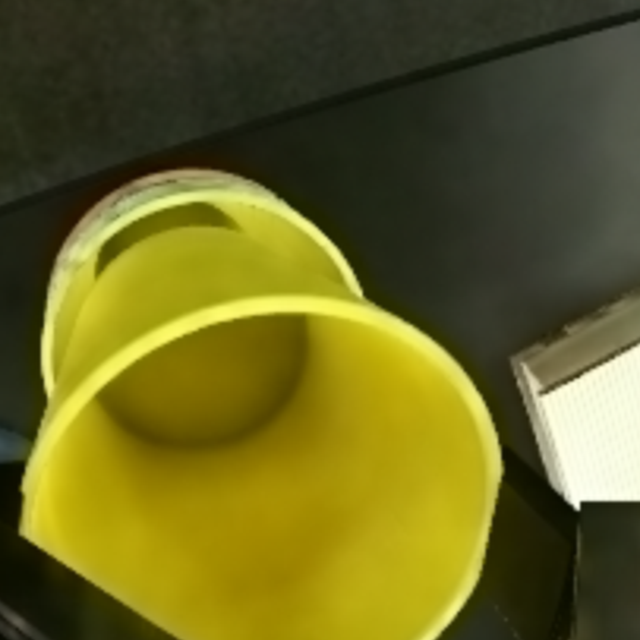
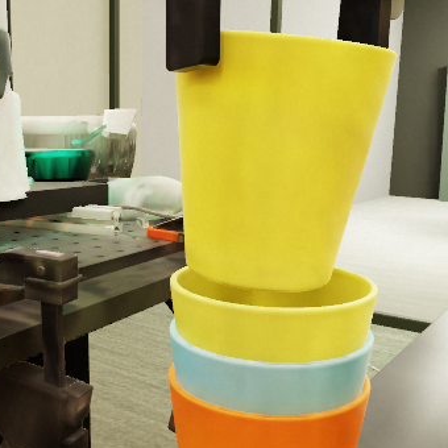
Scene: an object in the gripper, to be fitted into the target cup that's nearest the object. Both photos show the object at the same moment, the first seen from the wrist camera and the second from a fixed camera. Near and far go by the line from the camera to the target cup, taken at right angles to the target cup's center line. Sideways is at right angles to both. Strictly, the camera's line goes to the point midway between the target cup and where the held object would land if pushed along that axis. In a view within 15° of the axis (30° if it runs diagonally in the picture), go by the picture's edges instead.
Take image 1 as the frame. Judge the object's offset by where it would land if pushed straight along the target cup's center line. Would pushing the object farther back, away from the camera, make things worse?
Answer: No

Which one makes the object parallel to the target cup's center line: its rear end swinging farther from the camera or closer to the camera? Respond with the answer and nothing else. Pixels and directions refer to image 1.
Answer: Closer
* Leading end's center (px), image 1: (195, 341)
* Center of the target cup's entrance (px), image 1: (209, 357)
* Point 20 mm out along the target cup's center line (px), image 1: (221, 385)
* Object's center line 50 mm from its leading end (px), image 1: (231, 439)
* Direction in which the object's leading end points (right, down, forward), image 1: [-0.05, -0.39, 0.92]
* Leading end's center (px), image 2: (257, 271)
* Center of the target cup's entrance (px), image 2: (272, 279)
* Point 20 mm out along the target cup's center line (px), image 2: (275, 228)
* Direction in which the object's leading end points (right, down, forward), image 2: [-0.10, 0.97, 0.23]
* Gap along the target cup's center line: 3 mm
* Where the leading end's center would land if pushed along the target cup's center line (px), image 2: (257, 278)
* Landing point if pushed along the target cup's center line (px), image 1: (193, 338)

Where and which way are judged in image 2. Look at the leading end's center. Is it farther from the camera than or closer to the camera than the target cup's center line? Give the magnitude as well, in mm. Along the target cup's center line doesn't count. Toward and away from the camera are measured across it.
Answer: Farther, 1 mm
